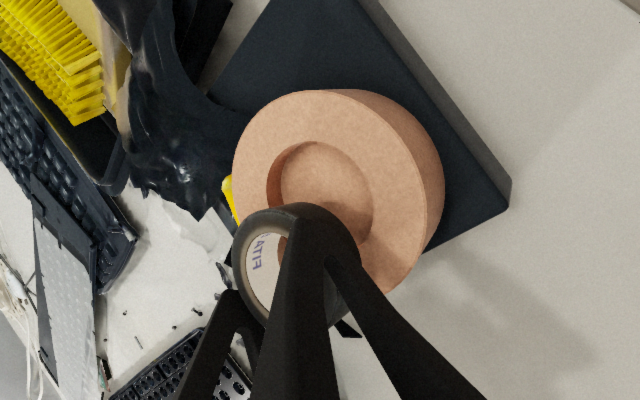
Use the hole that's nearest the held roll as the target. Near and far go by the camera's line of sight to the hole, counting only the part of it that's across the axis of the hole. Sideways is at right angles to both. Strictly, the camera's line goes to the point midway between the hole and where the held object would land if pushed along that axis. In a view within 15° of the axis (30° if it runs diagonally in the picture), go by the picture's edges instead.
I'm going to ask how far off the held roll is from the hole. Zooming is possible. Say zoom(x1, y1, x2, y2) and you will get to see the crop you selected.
zoom(130, 10, 520, 400)
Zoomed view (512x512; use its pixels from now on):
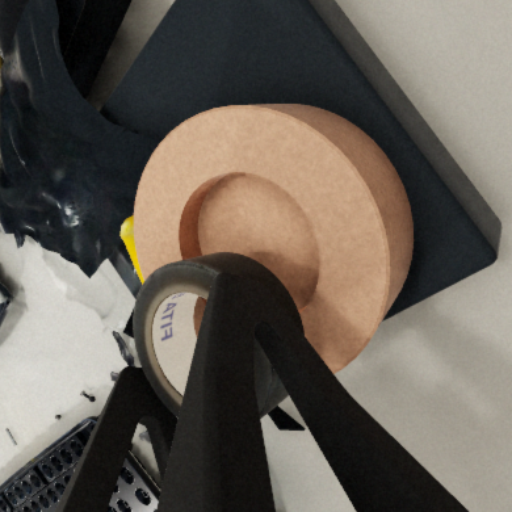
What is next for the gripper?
Tilt the held roll's rear end 8° down in the image, pivoting on its leading end. Shift the held roll 17.8 mm up in the image and 12.3 mm toward the camera. Then push it straight in.
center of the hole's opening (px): [241, 257]
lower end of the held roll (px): [231, 335]
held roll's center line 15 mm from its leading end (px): [199, 352]
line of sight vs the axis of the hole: 36°
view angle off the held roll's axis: 42°
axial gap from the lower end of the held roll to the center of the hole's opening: 10.6 mm
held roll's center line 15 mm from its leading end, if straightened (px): [203, 359]
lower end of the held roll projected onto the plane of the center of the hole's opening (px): [248, 321]
